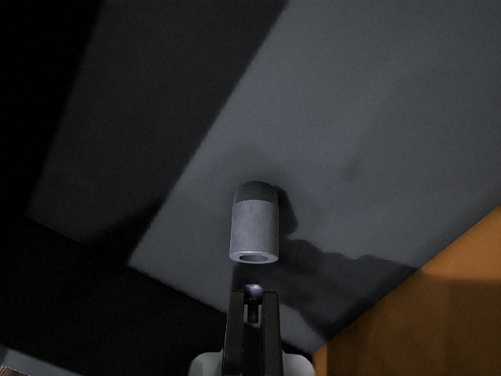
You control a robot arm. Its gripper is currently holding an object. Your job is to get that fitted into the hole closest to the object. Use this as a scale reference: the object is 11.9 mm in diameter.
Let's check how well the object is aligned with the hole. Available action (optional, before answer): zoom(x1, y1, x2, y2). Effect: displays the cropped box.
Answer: zoom(200, 200, 320, 320)
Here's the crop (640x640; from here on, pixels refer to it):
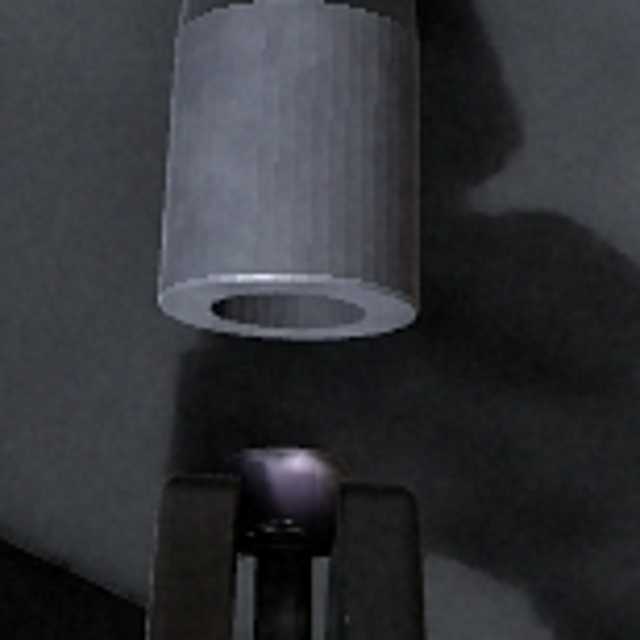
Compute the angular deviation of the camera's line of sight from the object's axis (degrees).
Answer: 79°
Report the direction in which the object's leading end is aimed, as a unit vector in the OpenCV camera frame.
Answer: [0.02, -0.88, 0.48]
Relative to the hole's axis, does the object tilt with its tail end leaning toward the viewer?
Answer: Yes
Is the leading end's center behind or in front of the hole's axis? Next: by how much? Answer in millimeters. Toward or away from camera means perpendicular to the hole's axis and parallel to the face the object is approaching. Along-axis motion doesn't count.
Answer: Behind, 2.4 mm
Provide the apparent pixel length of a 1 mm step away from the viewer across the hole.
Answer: 2.5
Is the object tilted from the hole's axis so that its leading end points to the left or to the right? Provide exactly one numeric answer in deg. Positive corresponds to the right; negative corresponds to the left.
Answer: -1
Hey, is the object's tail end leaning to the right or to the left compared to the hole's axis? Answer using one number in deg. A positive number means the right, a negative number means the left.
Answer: +1
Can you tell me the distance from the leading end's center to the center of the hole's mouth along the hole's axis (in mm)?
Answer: 12.4 mm
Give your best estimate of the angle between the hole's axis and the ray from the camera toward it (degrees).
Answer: 77°
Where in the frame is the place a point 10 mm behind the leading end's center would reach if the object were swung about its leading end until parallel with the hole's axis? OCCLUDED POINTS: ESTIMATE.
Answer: [281, 577]
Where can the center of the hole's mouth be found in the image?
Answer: [288, 311]
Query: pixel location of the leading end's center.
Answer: [285, 457]
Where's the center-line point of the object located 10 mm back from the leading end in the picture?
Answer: [283, 576]
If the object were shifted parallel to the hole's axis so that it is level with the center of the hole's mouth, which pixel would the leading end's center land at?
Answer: [290, 317]
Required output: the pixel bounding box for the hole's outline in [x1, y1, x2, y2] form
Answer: [209, 293, 366, 328]
